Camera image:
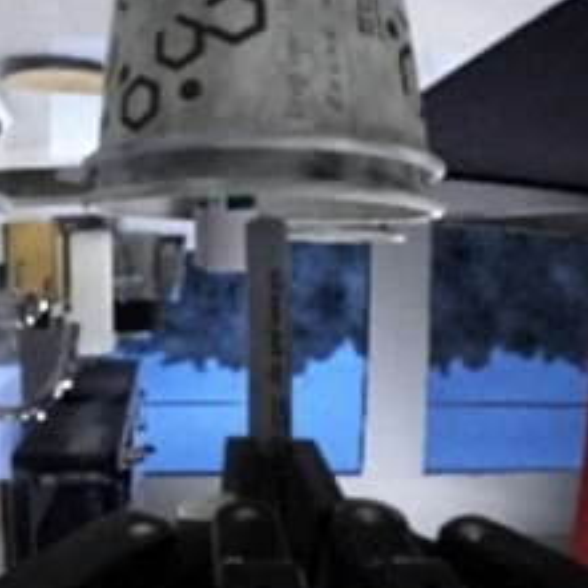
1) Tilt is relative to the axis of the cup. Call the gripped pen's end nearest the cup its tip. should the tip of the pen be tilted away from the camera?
no
